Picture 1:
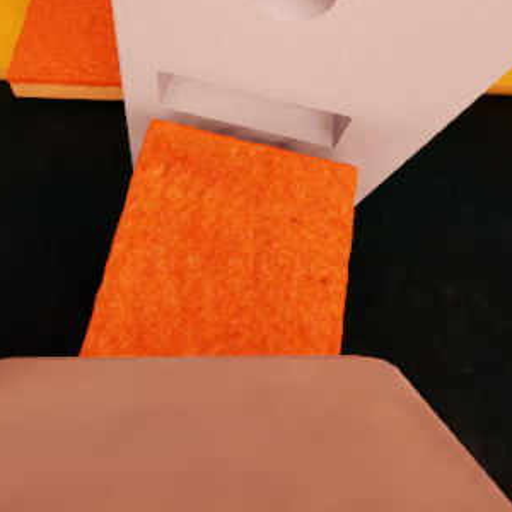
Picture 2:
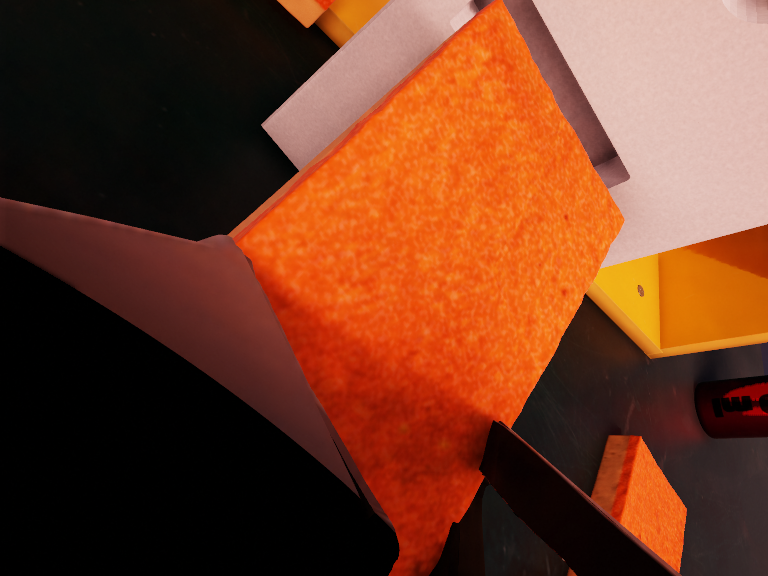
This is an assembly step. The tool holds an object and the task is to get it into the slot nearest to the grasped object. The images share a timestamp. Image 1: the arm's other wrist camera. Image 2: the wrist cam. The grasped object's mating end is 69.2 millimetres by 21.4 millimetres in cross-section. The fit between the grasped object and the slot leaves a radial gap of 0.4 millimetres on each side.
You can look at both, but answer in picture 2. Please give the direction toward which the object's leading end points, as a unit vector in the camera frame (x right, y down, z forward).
[0.57, -0.69, 0.45]
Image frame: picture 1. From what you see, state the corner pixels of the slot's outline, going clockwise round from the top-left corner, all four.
(157,70), (356,118), (333,148), (157,106)
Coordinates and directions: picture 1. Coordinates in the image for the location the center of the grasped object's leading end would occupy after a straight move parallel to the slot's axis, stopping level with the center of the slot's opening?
(259,110)
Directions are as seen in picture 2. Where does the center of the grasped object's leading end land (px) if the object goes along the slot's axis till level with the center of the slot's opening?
(552,106)
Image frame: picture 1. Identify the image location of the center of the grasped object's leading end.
(252,148)
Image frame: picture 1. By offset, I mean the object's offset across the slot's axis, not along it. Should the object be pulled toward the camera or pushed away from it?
pushed
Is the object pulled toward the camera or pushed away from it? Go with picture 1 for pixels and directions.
pulled
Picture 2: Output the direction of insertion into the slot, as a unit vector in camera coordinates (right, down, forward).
[0.44, -0.66, 0.61]
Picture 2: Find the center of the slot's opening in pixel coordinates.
(541,101)
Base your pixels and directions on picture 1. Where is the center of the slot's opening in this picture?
(251,111)
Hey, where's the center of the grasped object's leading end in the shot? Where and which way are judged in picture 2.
(539,132)
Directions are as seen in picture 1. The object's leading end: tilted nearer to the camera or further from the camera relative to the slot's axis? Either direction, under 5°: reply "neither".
nearer
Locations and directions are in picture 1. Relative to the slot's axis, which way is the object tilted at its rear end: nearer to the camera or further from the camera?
further
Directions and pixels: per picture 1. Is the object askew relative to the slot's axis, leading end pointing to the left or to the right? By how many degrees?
right, 1.3°
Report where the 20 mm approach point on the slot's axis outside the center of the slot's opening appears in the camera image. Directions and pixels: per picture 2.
(523,133)
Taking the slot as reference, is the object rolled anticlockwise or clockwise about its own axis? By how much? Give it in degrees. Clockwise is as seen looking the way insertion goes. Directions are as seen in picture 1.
clockwise, 1.6°
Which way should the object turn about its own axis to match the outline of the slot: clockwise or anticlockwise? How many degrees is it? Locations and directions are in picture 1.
anticlockwise, 1.6°
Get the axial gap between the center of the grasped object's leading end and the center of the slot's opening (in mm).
16 mm
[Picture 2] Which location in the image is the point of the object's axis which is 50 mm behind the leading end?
(444,252)
